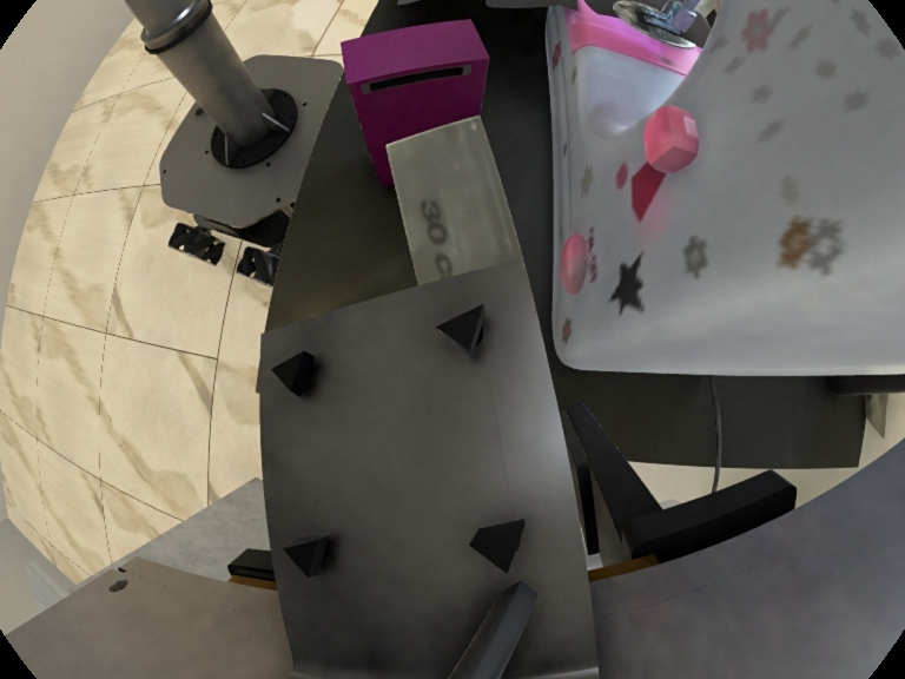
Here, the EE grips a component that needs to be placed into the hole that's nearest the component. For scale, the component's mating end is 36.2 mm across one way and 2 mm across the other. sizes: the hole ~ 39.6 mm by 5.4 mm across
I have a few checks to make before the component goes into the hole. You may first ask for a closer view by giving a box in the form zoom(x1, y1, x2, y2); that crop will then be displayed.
zoom(270, 10, 550, 290)
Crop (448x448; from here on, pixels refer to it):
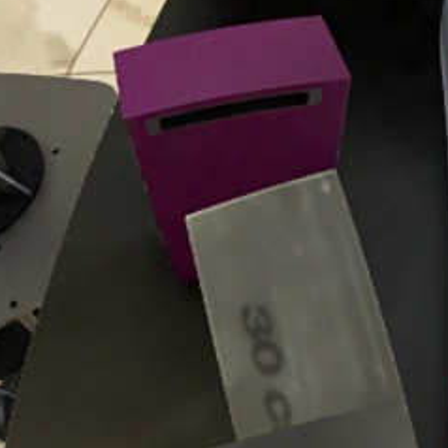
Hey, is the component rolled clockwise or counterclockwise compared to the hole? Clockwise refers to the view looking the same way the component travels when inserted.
counterclockwise
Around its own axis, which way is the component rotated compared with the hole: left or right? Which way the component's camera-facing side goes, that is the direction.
left
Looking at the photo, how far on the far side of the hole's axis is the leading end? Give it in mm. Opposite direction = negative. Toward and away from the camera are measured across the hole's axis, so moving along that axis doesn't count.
-4
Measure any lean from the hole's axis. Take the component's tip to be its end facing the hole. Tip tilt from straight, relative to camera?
5.4° toward the camera.
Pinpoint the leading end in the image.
[259, 192]
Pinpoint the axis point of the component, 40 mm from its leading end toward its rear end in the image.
[302, 350]
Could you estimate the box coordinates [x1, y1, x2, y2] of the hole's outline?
[157, 90, 309, 131]
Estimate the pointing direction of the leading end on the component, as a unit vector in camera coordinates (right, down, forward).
[-0.24, -0.97, -0.04]
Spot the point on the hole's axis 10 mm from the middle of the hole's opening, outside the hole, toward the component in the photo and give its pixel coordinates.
[242, 134]
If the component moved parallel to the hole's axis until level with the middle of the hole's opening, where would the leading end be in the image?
[231, 99]
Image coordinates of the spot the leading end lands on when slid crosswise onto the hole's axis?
[261, 200]
